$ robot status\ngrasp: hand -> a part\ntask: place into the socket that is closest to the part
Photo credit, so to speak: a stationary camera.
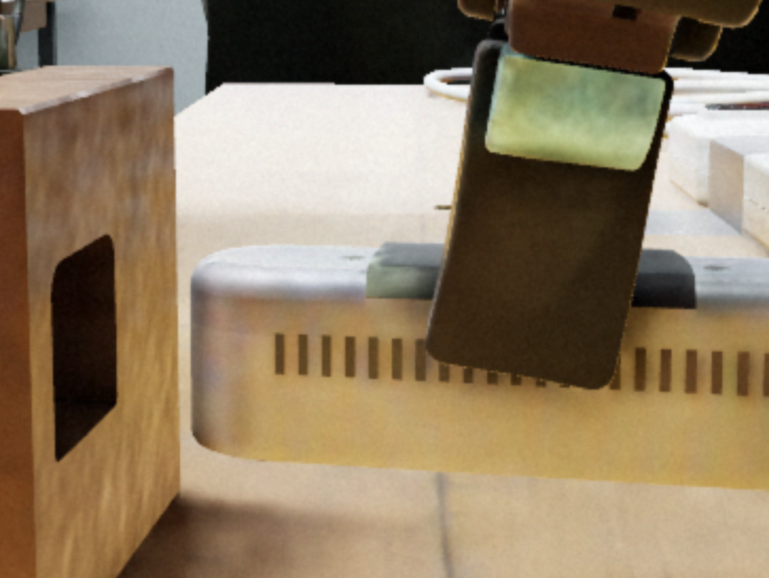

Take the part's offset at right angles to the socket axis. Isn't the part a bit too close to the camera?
Yes
